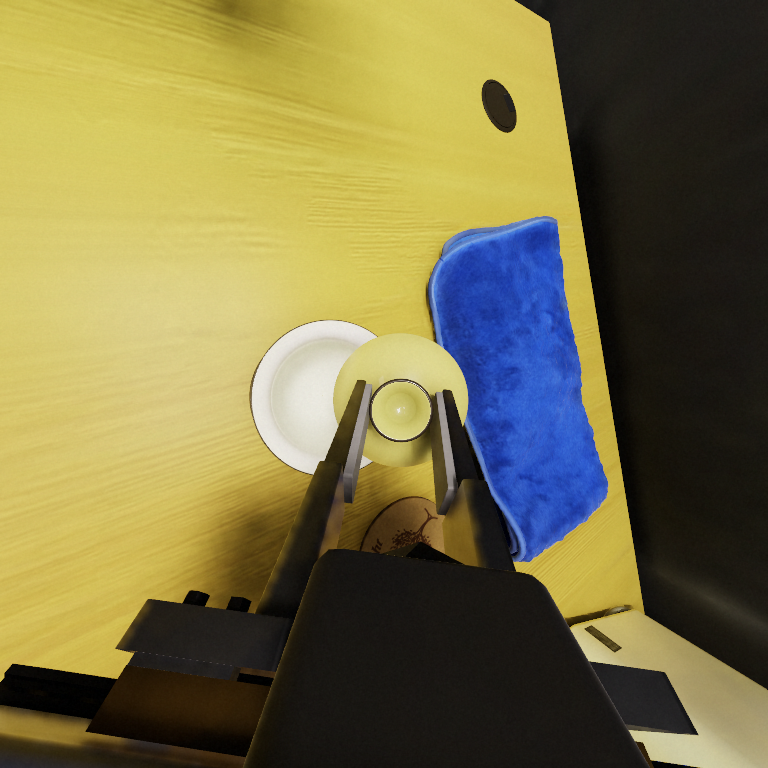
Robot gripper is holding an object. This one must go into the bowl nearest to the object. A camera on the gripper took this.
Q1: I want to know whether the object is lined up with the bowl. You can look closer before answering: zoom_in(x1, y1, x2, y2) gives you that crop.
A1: zoom_in(150, 230, 510, 590)
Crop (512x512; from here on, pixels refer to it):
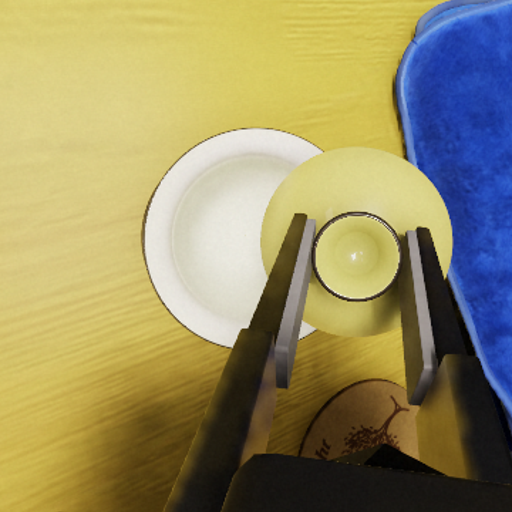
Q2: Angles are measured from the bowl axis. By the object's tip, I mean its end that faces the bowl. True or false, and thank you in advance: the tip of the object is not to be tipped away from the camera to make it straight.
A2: True
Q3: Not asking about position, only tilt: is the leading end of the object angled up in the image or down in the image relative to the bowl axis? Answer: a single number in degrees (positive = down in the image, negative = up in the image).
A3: -8
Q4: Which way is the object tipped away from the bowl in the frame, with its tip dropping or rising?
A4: rising
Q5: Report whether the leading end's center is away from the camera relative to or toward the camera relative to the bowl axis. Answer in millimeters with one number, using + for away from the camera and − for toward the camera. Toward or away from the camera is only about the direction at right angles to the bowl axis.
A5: 30
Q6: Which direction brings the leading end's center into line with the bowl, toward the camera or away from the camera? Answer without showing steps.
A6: Toward
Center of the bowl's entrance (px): (269, 238)
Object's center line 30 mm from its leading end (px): (356, 256)
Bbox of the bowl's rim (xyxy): [150, 134, 360, 345]
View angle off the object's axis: 8°
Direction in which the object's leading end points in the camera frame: [0.05, -0.07, 1.00]
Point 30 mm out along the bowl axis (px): (292, 239)
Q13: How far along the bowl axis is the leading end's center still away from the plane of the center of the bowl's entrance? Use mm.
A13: Unclear from nearly end-on: roughly 8 to 23 mm. A side view would help.
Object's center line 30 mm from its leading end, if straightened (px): (400, 246)
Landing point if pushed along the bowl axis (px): (335, 241)
